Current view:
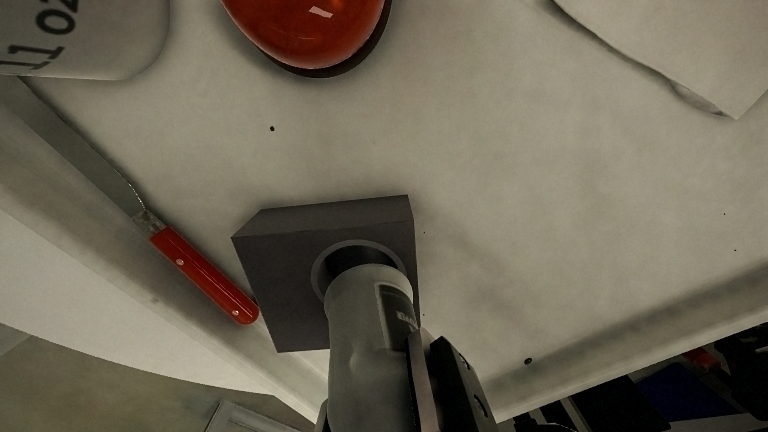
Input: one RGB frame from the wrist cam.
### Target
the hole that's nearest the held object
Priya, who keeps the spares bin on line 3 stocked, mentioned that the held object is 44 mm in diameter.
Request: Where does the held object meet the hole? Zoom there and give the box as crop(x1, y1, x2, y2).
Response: crop(240, 170, 500, 430)
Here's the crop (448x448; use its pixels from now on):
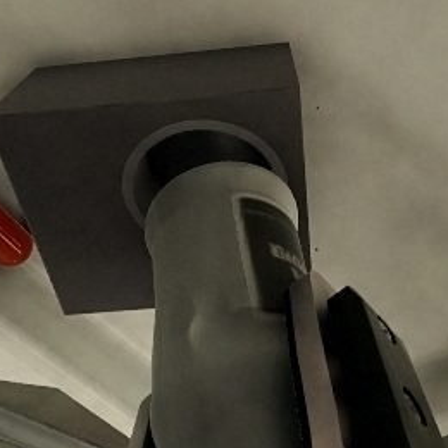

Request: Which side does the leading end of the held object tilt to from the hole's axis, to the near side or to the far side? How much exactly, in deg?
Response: 0°

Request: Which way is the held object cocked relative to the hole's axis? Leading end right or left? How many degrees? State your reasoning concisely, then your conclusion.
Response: Leading end at (222, 221)
50 mm back along its center line: (250, 406)
If it were straight, that would be at (209, 407)
The difference has a component of 40.9 px right
At about 5.21 px/mm, that's 40.9 / 5.21 = 7.9 mm
Its tail end leans asin(7.9 / 50) = 9° that way, so its leading end points left
=> Left, 9°

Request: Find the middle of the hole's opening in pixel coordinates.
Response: (205, 191)

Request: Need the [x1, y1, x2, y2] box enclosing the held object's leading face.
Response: [145, 159, 295, 275]

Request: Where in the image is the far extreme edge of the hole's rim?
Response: (200, 245)

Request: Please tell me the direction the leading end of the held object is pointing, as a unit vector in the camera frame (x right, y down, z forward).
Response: [-0.16, -0.43, 0.89]

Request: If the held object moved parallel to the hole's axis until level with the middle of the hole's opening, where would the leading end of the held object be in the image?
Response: (224, 195)

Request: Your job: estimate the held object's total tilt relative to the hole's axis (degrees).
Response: 9°
